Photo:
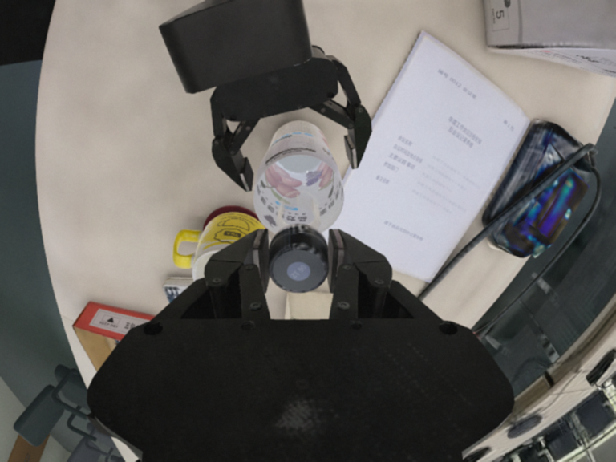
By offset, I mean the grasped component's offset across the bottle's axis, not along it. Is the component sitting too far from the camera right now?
Yes

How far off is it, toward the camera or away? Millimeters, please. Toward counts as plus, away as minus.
-5.1 mm
